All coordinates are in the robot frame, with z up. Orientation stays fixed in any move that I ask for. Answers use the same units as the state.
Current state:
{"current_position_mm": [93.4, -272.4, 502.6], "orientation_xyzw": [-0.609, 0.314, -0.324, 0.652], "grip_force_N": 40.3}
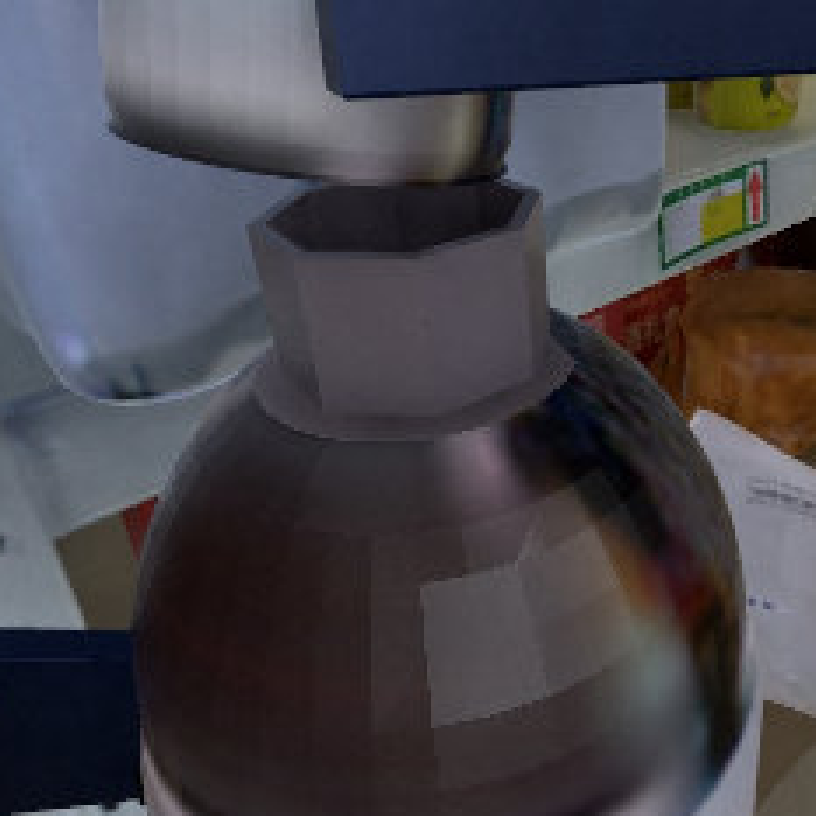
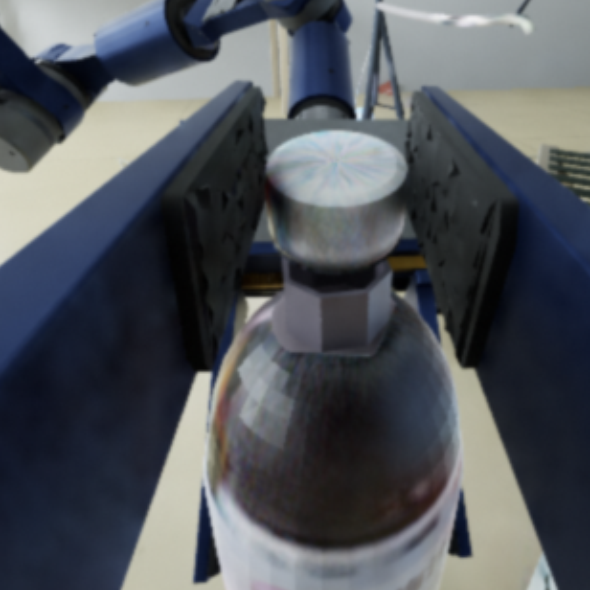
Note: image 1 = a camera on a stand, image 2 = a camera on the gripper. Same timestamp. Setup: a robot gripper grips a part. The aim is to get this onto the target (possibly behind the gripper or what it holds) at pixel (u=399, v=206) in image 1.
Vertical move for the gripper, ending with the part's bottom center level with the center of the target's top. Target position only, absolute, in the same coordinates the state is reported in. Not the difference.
[93.4, -272.4, 495.8]
